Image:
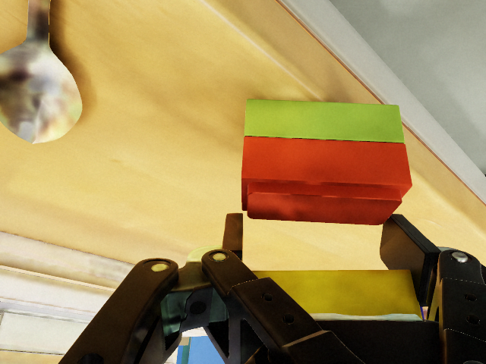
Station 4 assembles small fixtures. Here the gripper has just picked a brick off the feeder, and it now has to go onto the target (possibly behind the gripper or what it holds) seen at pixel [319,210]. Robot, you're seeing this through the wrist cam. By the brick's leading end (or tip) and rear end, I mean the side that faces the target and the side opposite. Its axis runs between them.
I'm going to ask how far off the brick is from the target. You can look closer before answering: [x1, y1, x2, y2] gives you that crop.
[210, 70, 480, 340]
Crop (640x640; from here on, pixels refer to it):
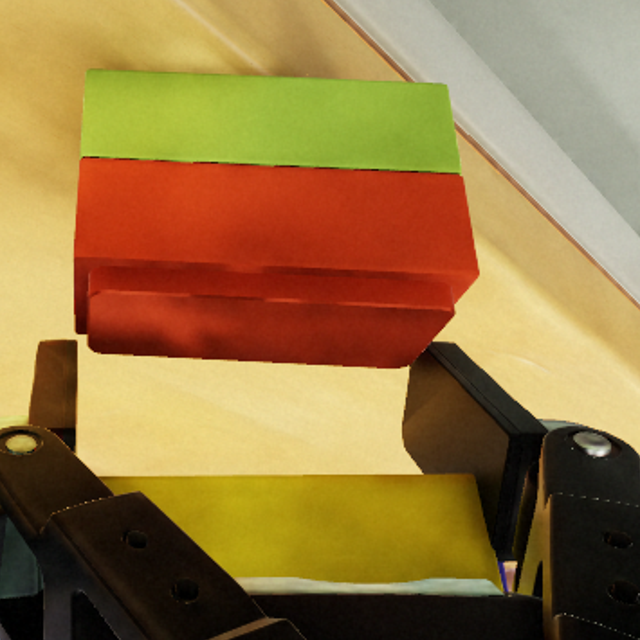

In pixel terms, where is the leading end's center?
[253, 499]

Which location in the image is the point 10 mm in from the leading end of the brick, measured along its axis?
[259, 560]

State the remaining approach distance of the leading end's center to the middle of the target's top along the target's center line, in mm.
25.2 mm

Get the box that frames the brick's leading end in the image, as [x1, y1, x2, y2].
[64, 473, 478, 522]

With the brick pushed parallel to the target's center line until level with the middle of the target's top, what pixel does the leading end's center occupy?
[248, 360]

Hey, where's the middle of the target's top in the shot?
[259, 333]

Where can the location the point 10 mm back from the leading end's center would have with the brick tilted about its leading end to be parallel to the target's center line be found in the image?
[255, 560]

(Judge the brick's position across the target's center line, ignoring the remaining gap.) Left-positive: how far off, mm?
2.0 mm

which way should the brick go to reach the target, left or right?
right

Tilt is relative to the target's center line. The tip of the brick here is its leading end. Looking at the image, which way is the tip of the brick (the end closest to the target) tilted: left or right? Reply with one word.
left

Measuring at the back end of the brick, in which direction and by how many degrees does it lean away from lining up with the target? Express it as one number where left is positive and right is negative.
-4°

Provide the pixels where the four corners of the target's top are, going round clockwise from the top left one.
[86, 290], [464, 309], [408, 371], [85, 354]

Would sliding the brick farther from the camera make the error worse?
Yes

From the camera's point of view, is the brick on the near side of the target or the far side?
The far side.

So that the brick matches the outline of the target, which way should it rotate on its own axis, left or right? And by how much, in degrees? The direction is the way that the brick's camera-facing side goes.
Left, 1 deg

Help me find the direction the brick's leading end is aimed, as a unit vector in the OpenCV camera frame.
[-0.01, -0.88, 0.48]
